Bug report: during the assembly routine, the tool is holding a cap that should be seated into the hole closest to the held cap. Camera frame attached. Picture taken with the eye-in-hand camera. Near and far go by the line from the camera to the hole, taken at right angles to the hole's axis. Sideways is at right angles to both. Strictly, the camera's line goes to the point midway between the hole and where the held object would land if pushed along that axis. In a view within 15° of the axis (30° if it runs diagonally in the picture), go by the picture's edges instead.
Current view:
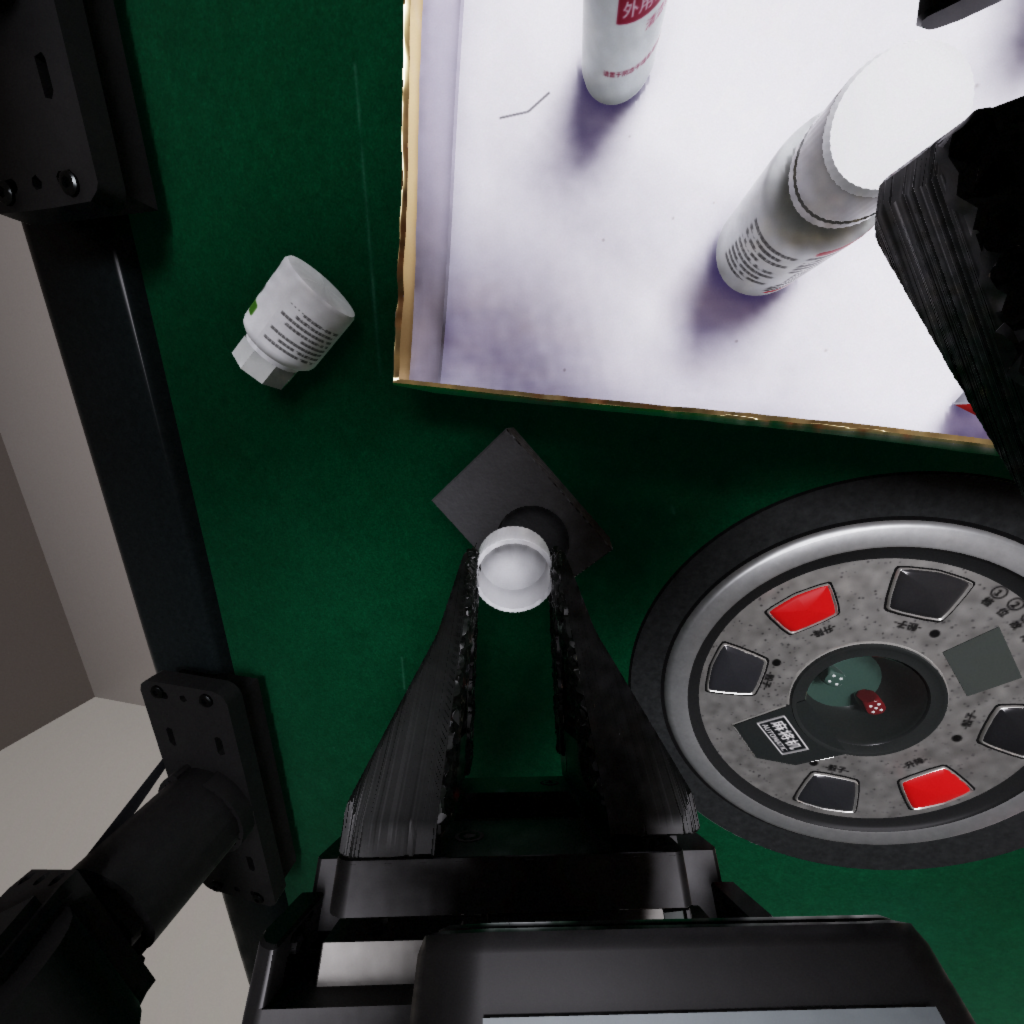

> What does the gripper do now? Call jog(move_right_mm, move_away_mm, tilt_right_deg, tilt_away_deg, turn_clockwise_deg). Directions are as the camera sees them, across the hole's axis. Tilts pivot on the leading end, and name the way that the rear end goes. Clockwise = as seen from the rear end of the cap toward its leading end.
jog(4.4, 0.5, -11, 1, 0)
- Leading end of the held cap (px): [513, 559]
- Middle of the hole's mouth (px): [532, 541]
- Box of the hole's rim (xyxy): [496, 505, 569, 575]
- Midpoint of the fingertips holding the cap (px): [514, 554]
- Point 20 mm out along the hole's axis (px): [526, 556]
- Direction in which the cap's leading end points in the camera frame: [0.00, -0.30, 0.95]
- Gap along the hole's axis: 29.2 mm
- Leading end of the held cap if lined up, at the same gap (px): [523, 564]
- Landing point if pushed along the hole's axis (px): [524, 536]
